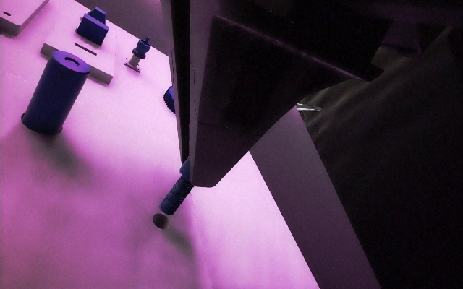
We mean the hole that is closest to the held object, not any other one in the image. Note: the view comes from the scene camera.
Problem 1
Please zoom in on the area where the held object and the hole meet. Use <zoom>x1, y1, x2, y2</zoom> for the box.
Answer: <zoom>110, 140, 210, 240</zoom>
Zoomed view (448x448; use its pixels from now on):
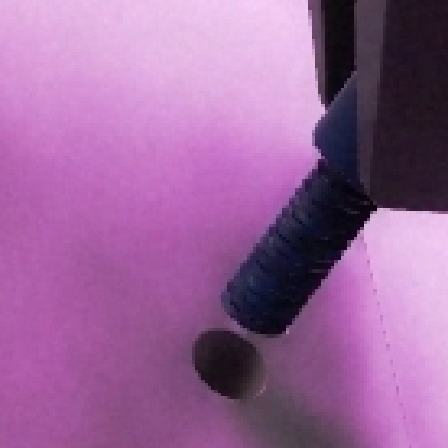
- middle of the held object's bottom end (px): (253, 312)
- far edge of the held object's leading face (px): (265, 299)
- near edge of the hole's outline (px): (211, 387)
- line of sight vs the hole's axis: 48 deg
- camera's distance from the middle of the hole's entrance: 14.1 cm
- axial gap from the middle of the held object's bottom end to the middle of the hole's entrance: 7.2 mm
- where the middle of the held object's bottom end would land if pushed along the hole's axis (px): (218, 354)
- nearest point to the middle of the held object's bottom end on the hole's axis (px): (266, 322)
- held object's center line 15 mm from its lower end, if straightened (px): (330, 219)
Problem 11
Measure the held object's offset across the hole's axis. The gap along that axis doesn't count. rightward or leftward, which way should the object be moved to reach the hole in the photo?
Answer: rightward
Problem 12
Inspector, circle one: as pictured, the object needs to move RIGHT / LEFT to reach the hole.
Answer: Right
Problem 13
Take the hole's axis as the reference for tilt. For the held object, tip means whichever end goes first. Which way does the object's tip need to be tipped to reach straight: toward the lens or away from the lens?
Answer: Away from the lens, by 13°.
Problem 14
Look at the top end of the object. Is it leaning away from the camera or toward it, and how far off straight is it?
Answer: Away from the camera, 13 degrees
